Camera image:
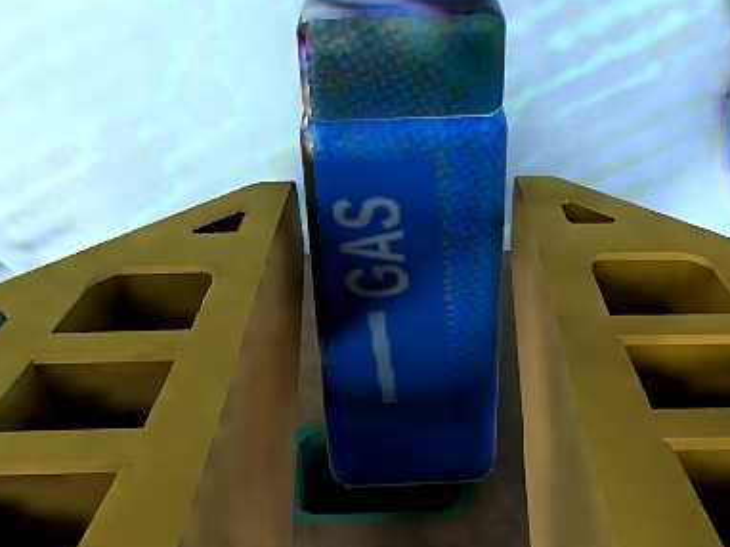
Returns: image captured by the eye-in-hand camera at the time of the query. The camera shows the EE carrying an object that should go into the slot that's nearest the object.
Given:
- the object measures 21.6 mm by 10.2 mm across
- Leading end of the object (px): (411, 458)
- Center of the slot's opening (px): (377, 469)
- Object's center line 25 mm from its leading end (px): (408, 317)
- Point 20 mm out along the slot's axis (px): (373, 376)
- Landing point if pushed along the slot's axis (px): (411, 470)
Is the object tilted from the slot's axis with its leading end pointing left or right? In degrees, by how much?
1° right
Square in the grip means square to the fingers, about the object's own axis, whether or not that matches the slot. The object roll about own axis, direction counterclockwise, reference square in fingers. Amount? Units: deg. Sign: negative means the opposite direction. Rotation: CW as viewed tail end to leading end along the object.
+2
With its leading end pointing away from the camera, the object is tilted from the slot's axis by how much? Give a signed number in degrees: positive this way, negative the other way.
-6
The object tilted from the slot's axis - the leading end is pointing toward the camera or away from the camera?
Toward
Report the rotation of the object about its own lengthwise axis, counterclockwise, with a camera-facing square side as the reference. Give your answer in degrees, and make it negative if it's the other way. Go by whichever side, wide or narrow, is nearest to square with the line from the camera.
+1
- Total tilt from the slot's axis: 6°
